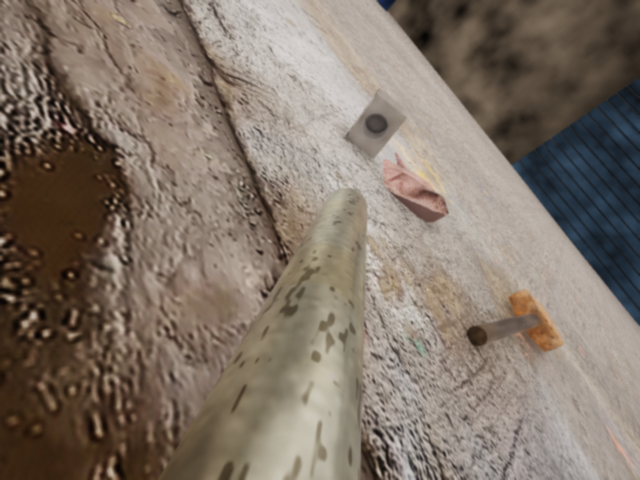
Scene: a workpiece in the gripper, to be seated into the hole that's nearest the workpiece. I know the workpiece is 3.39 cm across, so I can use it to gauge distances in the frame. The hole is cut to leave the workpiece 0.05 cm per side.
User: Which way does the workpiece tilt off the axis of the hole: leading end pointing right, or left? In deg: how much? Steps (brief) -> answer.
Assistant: Leading end at (345, 208)
50 mm back along its center line: (341, 225)
If it were straight, that would be at (334, 242)
The difference has a component of 5.9 px right
At about 1.48 px/mm, that's 5.9 / 1.48 = 4.0 mm
Its tail end leans asin(4.0 / 50) = 5° that way, so its leading end points left
So: 5° left
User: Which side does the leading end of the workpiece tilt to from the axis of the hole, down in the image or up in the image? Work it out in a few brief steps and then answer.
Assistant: Leading end at (345, 208)
50 mm back along its center line: (341, 225)
If it were straight, that would be at (334, 242)
The difference has a component of 16.0 px up in the image
At about 1.27 px/mm, that's 16.0 / 1.27 = 12.6 mm
Its tail end leans asin(12.6 / 50) = 15° that way, so its leading end points down in the image
So: down
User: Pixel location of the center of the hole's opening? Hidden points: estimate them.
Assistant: (375, 126)
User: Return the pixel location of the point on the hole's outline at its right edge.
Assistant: (387, 127)
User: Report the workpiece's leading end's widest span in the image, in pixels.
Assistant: 43
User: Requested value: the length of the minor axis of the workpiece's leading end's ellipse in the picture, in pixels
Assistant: 41
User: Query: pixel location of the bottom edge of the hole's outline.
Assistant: (374, 138)
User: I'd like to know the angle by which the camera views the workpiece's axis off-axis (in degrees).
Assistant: 13
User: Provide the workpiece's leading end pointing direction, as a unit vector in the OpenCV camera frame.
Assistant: [0.14, -0.31, 0.94]
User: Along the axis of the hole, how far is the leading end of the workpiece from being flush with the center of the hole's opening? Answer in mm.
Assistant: Hard to tell from nearly end-on: probably 239 to 292 mm. A look from the side would settle it.
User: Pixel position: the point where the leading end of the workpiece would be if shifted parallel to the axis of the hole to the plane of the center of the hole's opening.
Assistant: (375, 126)
